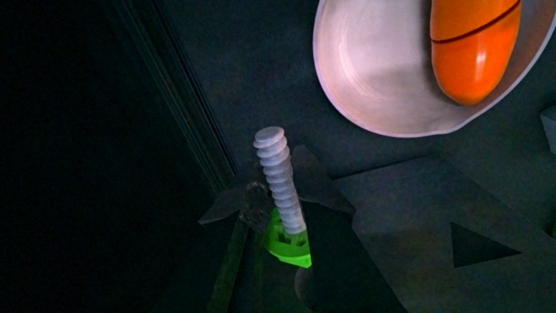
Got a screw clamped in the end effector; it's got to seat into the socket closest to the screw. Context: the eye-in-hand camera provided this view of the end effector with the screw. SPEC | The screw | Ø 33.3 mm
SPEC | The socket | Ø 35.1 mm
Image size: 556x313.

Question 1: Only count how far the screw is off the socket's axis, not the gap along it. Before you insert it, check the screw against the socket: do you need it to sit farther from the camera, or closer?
Closer

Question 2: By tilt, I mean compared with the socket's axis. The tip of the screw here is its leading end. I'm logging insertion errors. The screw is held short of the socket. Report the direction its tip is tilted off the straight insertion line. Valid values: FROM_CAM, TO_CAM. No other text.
FROM_CAM

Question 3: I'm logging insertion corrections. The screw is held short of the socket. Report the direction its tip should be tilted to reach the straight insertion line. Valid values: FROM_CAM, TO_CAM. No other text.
TO_CAM

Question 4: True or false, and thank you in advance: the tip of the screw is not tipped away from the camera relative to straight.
False

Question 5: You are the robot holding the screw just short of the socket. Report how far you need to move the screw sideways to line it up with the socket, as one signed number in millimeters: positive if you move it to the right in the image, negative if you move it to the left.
+7.0 mm

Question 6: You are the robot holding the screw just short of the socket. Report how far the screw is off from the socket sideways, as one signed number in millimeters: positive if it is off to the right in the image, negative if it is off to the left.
-7.0 mm
